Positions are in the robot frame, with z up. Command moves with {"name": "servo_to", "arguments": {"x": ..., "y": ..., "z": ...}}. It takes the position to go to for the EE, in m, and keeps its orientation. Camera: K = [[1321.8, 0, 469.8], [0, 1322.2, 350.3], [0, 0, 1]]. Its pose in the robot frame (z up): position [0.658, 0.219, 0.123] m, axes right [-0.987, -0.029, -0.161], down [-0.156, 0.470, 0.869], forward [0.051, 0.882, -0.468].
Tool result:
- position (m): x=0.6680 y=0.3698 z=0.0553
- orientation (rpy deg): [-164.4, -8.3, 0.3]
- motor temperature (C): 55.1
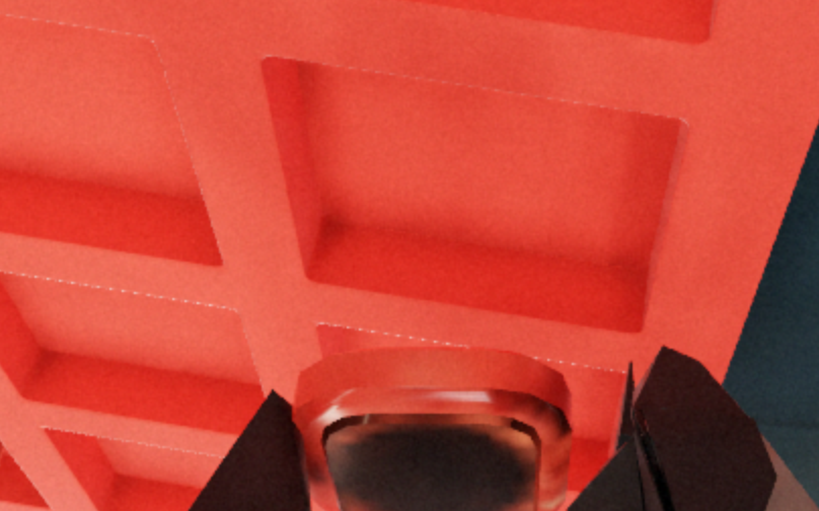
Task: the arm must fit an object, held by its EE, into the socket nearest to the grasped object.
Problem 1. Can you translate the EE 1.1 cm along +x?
{"name": "servo_to", "arguments": {"x": 0.6790, "y": 0.3698, "z": 0.0553}}
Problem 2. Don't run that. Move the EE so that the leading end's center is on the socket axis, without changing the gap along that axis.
{"name": "servo_to", "arguments": {"x": 0.6684, "y": 0.3690, "z": 0.0553}}
